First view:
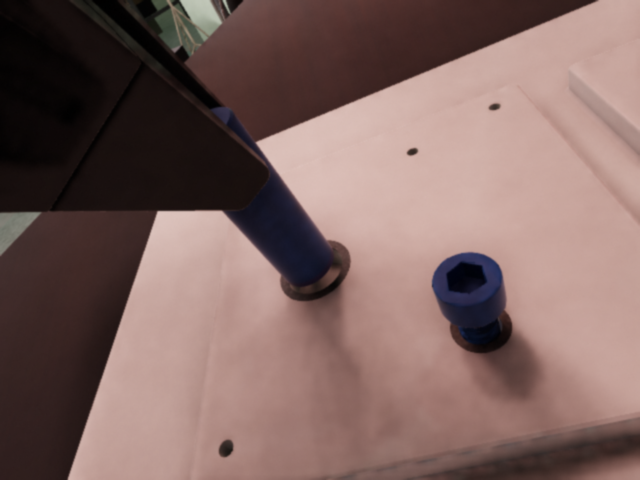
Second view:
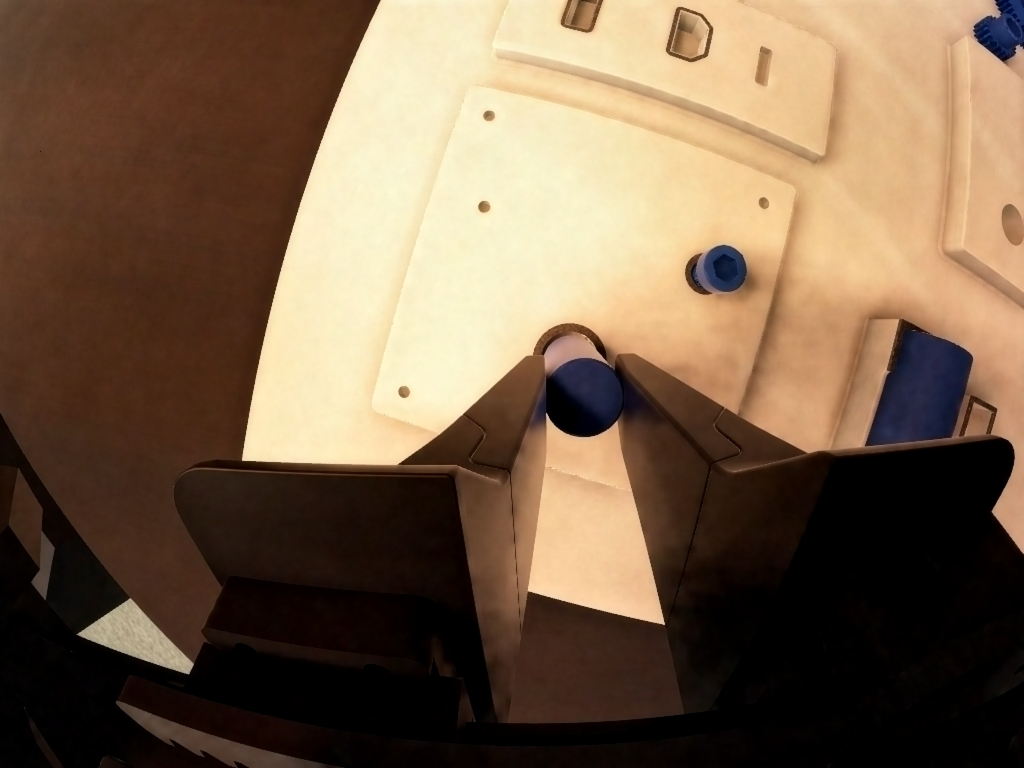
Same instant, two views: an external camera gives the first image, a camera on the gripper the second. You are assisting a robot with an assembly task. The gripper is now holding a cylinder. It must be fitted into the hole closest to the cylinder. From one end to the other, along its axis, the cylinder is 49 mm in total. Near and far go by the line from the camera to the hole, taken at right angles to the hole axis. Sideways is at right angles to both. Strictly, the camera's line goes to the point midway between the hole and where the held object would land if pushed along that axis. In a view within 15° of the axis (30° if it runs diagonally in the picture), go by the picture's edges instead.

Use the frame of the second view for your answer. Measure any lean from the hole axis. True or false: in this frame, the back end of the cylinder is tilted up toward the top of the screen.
False
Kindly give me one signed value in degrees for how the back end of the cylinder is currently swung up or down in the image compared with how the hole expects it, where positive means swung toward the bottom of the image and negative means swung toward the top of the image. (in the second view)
+4°
